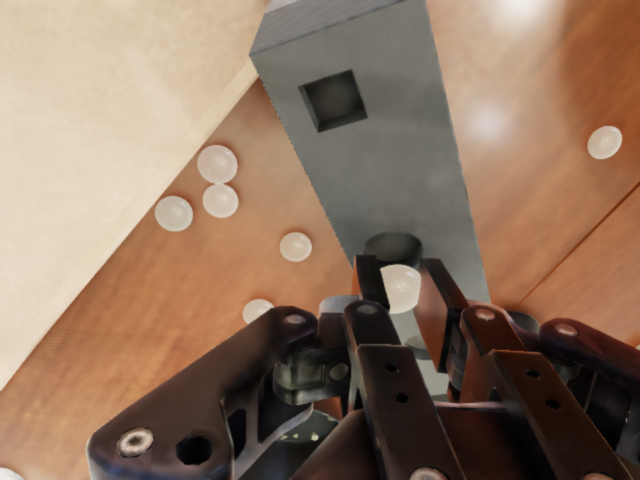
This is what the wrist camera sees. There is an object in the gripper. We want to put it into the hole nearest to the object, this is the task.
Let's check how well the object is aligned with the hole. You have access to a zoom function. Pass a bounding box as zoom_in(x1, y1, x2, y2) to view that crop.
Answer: zoom_in(320, 180, 440, 300)
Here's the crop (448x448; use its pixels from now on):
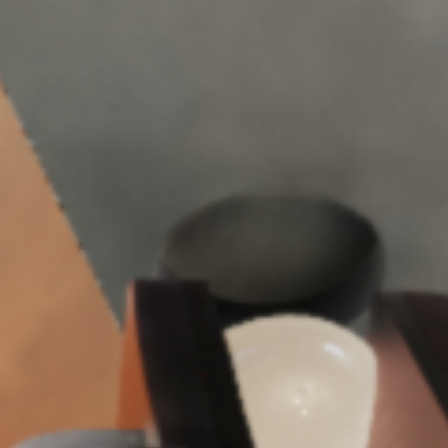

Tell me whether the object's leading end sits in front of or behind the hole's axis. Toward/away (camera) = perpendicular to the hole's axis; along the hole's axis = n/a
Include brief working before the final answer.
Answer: Leading end at (275, 377), hole at (269, 272)
Gap along the axis ≈ 12.0 mm
Pushed straight in, it lands at (269, 284)
Its miss has a component of 12.0 px away from the viewer
Scale that way ≈ 7.06 px/mm
Offset = 12.0 / 7.06 = 1.7 mm
So: Behind

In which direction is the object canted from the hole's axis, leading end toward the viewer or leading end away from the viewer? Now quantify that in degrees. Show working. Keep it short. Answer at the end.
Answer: If it were straight, the object would be seen about 49° from end-on
It's seen about 44° from end-on
Its back end leans 49 - 44 = 5° toward the viewer, so its leading end points away from the viewer
So: Away, 5 degrees

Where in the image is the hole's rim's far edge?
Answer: (274, 348)

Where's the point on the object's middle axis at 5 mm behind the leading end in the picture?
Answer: (282, 414)

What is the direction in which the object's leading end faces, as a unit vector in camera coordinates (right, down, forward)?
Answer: [-0.01, -0.62, 0.79]

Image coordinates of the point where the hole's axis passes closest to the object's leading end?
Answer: (275, 365)
